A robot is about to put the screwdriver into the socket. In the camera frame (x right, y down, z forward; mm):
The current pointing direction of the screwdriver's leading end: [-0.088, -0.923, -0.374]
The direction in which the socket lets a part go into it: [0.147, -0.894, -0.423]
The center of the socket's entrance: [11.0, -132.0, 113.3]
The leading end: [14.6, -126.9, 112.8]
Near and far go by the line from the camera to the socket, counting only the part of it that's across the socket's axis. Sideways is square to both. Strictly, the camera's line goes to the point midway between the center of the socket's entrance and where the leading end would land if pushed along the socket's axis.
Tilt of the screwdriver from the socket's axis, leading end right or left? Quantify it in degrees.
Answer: Left, 14°
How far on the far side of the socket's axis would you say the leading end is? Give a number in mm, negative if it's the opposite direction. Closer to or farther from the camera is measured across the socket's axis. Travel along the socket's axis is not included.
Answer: -2.6
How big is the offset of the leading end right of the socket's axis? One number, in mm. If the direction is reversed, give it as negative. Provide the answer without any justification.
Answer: +4.2
